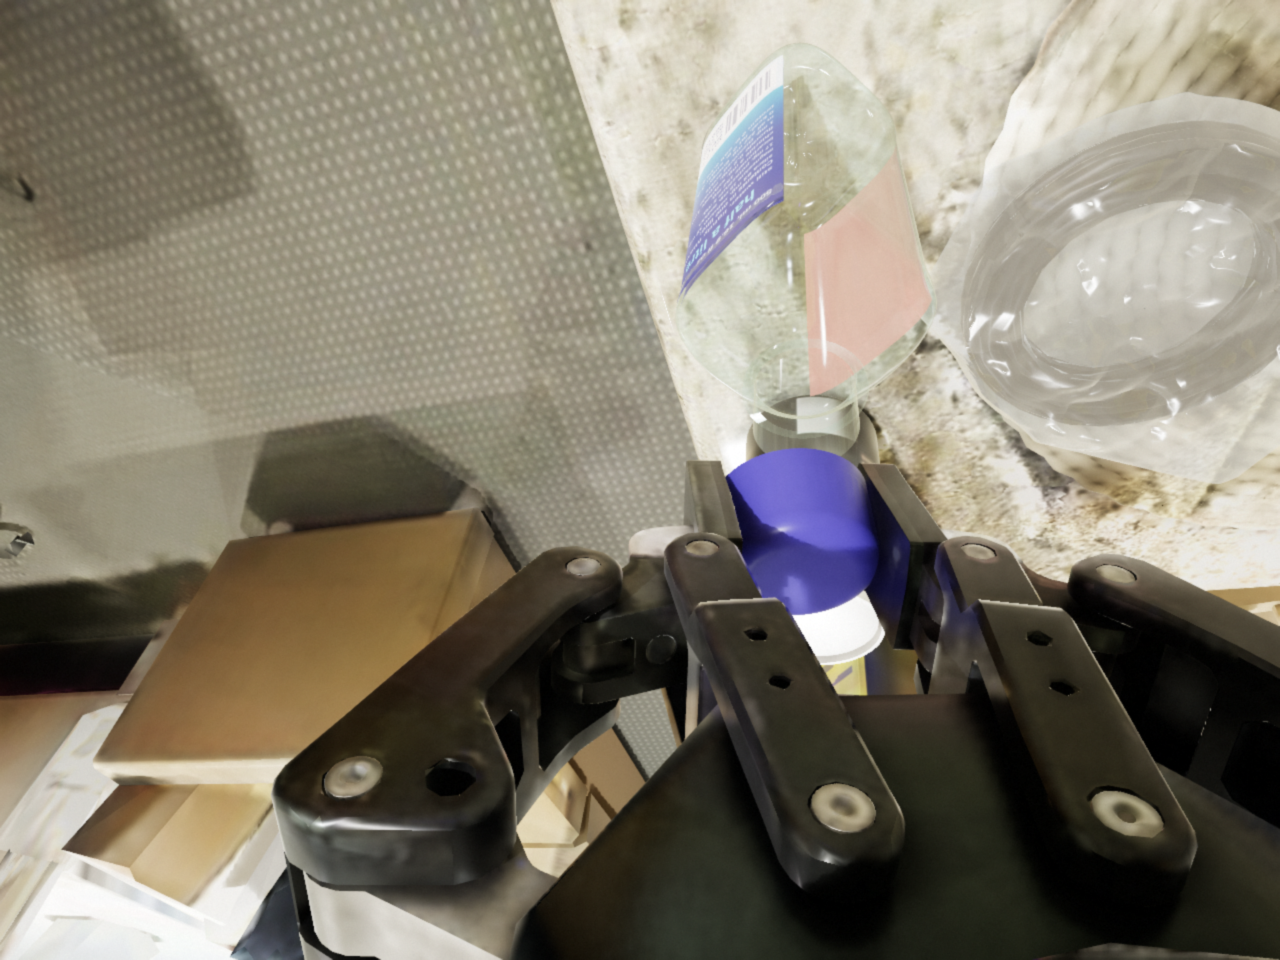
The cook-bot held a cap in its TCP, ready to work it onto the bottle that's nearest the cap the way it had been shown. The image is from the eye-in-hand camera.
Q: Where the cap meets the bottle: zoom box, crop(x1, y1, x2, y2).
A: crop(620, 280, 1010, 670)
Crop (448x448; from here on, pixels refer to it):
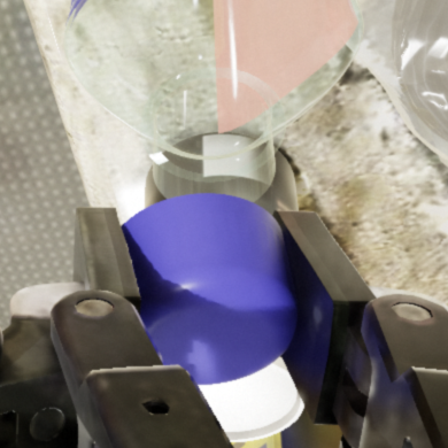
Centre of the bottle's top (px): (213,170)
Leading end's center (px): (194,252)
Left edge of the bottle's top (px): (152,172)
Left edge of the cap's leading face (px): (107,261)
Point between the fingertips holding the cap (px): (189,256)
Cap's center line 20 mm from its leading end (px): (208,344)
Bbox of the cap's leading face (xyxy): [107, 191, 282, 306]
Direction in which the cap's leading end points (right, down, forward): [0.00, -0.74, 0.67]
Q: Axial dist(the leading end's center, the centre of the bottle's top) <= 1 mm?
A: No
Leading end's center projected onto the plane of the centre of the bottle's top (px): (193,133)
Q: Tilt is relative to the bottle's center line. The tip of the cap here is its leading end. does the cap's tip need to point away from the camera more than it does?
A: yes
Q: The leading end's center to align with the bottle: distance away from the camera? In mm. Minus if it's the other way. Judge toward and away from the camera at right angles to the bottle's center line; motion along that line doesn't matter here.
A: 10.4
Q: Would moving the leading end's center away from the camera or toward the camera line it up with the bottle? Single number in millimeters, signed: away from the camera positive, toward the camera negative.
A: 10.4
